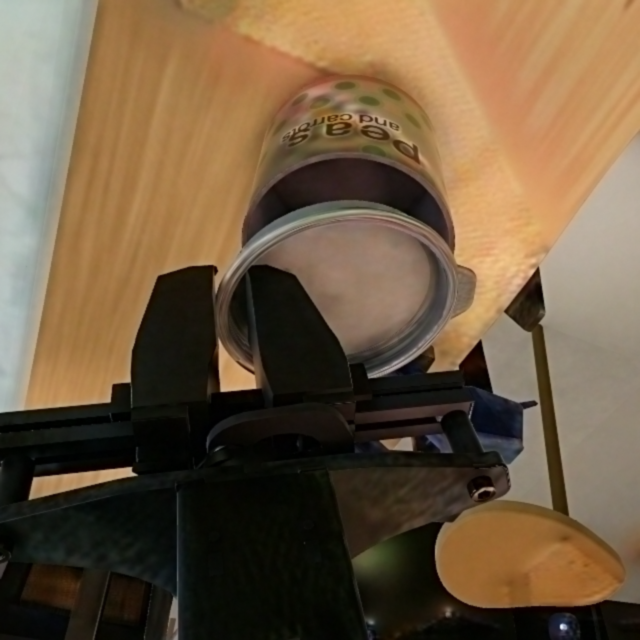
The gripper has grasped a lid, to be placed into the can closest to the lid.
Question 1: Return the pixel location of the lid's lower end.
(333, 288)
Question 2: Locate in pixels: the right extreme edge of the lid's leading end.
(438, 277)
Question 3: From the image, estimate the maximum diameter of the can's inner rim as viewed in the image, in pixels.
202 px
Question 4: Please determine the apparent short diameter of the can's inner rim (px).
166 px
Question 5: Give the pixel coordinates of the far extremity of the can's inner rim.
(343, 326)
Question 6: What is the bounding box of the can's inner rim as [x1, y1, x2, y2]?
[247, 159, 449, 325]
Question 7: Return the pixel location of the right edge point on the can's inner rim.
(448, 254)
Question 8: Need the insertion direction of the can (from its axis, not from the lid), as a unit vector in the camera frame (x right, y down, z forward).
[0.05, -0.65, 0.76]
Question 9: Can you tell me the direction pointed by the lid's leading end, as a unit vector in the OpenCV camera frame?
[-0.16, -0.72, 0.68]
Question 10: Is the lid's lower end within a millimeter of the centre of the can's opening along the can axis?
No
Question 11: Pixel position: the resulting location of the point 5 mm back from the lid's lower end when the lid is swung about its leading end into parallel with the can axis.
(333, 299)
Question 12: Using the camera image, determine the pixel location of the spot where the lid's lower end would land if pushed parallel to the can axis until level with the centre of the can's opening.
(336, 244)
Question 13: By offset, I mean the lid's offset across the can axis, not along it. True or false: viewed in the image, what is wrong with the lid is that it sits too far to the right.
False
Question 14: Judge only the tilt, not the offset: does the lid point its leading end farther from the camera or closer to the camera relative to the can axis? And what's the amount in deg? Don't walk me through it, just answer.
Closer, 5.6°
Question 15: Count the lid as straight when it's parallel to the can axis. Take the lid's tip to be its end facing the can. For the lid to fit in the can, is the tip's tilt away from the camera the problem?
No
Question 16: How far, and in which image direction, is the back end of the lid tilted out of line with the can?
11.9° to the right
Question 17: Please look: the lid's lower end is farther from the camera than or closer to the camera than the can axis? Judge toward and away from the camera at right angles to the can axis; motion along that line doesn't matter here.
Closer
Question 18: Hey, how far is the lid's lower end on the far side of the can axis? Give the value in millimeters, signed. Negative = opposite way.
-2
